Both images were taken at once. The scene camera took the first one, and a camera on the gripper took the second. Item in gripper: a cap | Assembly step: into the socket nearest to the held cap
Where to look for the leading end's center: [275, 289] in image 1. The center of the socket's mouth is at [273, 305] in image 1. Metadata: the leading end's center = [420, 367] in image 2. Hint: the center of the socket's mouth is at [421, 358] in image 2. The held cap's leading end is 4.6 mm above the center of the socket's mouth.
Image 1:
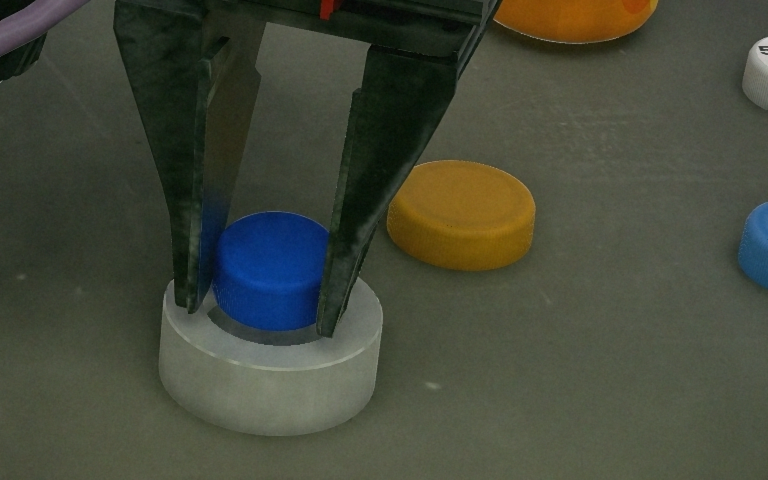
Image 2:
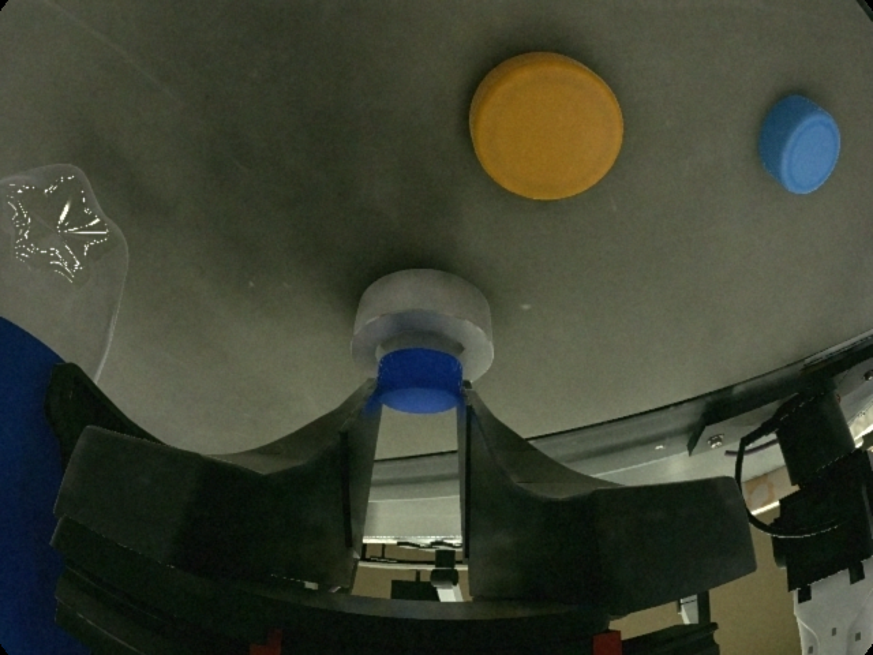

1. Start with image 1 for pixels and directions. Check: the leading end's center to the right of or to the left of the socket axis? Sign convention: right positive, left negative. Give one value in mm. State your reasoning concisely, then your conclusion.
Leading end at [275, 289], socket at [273, 305]
Gap along the axis ≈ 4.6 mm
Pushed straight in, it lands at [273, 304]
Its miss has a component of 0.2 px left
Scale that way ≈ 4.05 px/mm
Offset = 0.2 / 4.05 = 0.0 mm
So: 0.0
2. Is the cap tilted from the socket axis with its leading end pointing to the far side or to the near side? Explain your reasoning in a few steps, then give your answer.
If it were straight, the cap would be seen about 57° from end-on
It's seen about 49° from end-on
Its back end leans 57 - 49 = 8° to the near side, so its leading end points to the far side
So: Far side
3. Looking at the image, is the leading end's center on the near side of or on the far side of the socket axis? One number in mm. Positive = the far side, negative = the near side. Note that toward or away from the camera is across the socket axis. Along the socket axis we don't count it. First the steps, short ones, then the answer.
Image 1: leading end at [275, 289], socket at [273, 305]
Image 2: leading end at [420, 367], socket at [421, 358]
Let g be the gap along the axis, d the offset away from image 1's camera, and s the offset to the right in image 1
s ≈ 0.0 mm
In image 1 it looks 4.1 mm out along the axis: 0.84 g + 0.55 d = 4.1
In image 2 it looks 3.6 mm out along the axis: 0.83 g - 0.55 d - 0.14 s = 3.6
Solving: g = 4.6 mm, d = 0.4 mm
So: +0.4
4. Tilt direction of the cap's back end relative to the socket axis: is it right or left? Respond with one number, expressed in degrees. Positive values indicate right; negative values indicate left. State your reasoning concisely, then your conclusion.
Leading end at [275, 289]
10 mm back along its center line: [277, 258]
If it were straight, that would be at [278, 254]
The difference has a component of 1.1 px left
At about 4.1 px/mm, that's 1.1 / 4.1 = 0.3 mm
Its back end leans asin(0.3 / 10) = 2° that way, so its leading end points right
So: -2
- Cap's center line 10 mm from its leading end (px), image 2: [419, 393]
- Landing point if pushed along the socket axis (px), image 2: [421, 357]
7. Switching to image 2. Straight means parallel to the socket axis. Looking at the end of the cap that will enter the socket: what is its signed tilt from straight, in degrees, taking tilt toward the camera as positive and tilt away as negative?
8°
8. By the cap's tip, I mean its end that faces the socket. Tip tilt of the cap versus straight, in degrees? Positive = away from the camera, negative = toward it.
-8°
